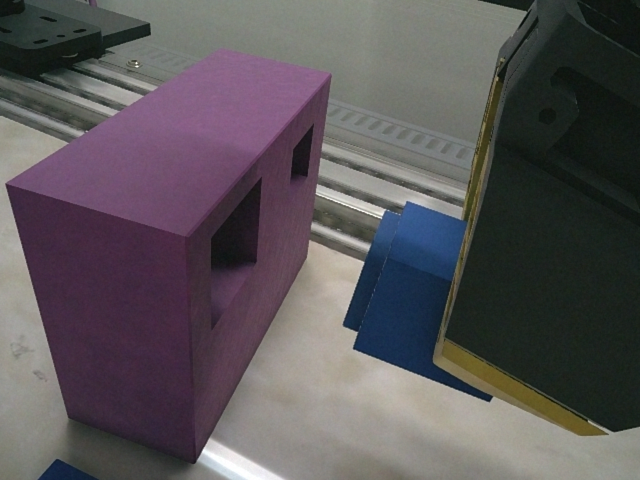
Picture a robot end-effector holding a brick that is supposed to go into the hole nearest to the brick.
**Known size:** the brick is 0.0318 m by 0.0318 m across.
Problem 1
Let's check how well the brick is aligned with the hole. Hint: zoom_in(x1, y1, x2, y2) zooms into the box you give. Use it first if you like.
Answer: zoom_in(50, 60, 400, 410)
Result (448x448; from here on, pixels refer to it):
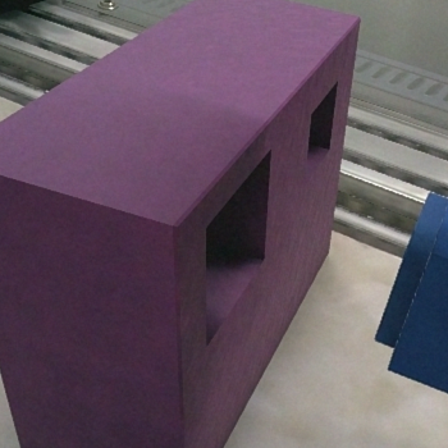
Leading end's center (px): (401, 264)
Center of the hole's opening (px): (239, 246)
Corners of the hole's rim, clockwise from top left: (271, 148), (264, 259), (206, 347), (206, 227)
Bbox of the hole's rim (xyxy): [206, 148, 271, 347]
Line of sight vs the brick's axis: 89°
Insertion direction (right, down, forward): [-0.95, -0.27, 0.17]
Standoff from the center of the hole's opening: 35.0 mm
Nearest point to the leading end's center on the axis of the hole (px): (392, 291)
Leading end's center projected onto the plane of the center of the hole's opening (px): (252, 221)

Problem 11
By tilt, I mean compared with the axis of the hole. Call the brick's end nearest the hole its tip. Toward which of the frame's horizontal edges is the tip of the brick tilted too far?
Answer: Toward the top edge

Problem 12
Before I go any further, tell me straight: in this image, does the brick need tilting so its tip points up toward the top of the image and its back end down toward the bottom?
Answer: No

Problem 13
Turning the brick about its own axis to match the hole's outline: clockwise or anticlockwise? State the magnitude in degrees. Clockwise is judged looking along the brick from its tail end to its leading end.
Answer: Anticlockwise, 4°

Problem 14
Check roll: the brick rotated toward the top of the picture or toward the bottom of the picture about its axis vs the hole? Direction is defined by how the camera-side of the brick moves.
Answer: Up

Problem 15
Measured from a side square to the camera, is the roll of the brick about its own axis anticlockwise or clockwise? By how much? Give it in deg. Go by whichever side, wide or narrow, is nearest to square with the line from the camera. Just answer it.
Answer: Anticlockwise, 35°

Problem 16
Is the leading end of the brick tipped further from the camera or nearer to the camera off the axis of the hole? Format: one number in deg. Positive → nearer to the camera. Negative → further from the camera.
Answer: 3

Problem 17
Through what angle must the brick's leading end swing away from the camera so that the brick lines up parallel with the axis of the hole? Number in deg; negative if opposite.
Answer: 3

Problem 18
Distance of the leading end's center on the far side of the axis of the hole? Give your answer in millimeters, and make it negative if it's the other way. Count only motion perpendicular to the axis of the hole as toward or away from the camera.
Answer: 4.1

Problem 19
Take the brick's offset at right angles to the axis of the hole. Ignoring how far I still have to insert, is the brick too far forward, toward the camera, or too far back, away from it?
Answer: It's too far back.
